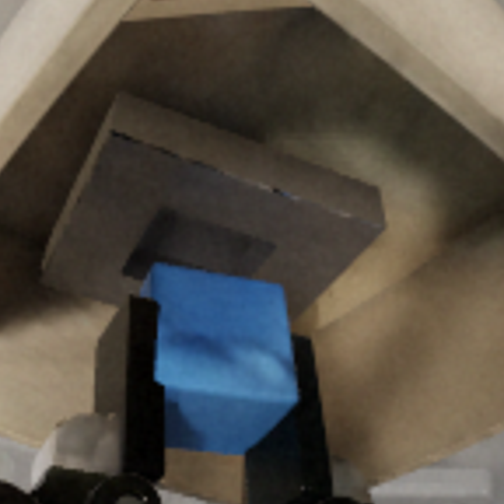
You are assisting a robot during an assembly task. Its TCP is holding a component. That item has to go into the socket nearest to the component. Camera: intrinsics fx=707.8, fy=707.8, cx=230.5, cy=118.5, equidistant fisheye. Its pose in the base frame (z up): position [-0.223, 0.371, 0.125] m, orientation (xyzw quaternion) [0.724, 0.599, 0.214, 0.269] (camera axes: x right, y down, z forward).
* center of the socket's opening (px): (196, 260)
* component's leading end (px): (200, 307)
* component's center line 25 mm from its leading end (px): (204, 407)
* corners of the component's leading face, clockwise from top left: (153, 258), (285, 282), (239, 348), (121, 330)
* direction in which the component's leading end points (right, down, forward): [-0.06, -0.63, 0.77]
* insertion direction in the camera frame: [0.01, -0.65, 0.76]
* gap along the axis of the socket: 17.6 mm

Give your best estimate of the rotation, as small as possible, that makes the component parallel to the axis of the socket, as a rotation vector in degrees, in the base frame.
[4, 0, 0]

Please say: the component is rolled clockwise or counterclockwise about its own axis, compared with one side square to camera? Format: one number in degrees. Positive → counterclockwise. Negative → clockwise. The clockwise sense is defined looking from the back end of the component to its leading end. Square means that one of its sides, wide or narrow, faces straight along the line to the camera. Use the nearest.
-20

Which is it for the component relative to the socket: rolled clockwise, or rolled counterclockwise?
counterclockwise

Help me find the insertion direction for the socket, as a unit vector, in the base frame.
[0.00, 0.00, -1.00]

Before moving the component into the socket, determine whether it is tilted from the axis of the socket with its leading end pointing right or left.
left

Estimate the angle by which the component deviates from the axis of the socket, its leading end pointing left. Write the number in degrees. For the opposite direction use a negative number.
4

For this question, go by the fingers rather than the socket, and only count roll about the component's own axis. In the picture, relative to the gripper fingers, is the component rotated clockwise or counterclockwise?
It's rotated counterclockwise.

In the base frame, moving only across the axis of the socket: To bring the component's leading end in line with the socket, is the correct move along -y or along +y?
-y

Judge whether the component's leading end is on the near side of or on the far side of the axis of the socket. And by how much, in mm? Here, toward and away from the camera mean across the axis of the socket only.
near side, 5.1 mm
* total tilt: 4 degrees
